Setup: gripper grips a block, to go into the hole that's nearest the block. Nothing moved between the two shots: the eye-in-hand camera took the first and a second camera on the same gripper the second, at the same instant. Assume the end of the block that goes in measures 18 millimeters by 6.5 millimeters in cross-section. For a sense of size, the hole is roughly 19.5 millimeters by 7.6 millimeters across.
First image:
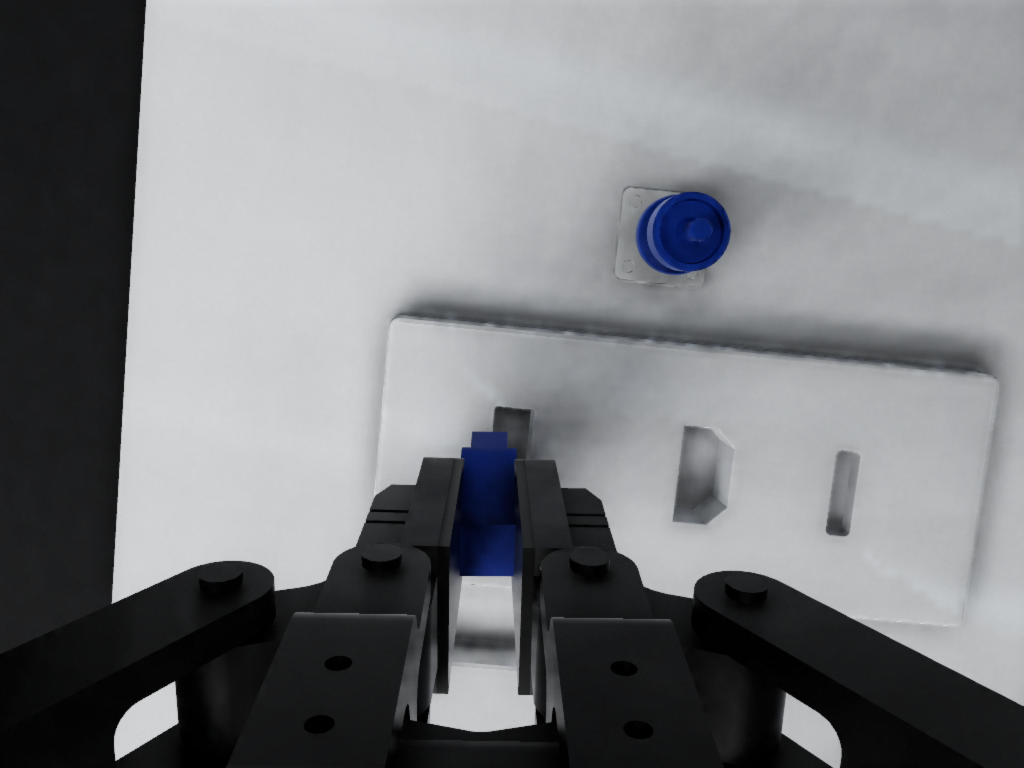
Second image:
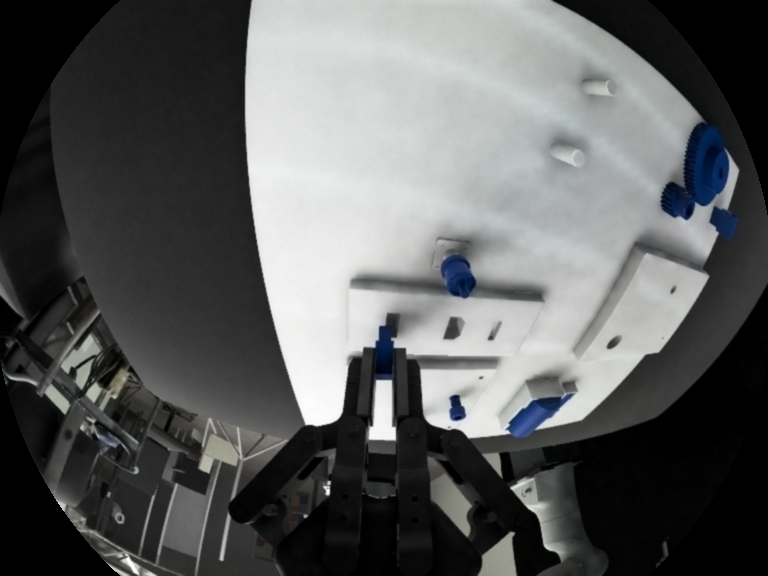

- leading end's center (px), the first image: (489, 476)
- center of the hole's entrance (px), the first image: (509, 459)
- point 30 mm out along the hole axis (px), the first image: (516, 495)
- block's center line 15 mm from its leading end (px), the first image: (488, 516)
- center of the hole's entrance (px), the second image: (392, 326)
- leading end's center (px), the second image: (385, 333)
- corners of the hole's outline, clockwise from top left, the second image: (387, 312), (400, 313), (396, 337), (384, 337)
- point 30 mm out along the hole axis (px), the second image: (393, 368)
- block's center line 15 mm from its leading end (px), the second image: (384, 358)
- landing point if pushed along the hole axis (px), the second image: (385, 329)
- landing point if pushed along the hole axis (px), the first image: (489, 471)

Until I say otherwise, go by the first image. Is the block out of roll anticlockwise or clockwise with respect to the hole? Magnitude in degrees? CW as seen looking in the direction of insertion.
5° anticlockwise

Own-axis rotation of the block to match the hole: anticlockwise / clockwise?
clockwise

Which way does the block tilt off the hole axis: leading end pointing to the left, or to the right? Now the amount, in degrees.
1° right

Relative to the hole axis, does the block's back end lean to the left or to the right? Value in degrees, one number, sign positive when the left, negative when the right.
1

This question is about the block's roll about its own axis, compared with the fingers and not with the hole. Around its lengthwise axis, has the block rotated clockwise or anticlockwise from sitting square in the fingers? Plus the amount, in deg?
1° anticlockwise

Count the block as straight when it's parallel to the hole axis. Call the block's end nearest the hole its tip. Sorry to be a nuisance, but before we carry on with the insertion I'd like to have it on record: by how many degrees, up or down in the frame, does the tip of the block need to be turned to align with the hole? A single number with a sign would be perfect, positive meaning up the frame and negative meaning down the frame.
-15°

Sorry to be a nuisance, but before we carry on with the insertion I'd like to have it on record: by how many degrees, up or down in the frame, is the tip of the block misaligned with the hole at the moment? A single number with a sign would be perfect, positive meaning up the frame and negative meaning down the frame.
+15°

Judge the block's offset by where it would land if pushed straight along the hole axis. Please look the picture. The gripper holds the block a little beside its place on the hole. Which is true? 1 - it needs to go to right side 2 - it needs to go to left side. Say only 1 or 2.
1

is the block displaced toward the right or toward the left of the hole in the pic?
toward the left

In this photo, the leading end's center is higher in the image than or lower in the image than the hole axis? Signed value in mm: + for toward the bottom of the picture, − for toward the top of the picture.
2.4

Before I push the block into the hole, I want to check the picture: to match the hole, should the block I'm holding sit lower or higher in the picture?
higher
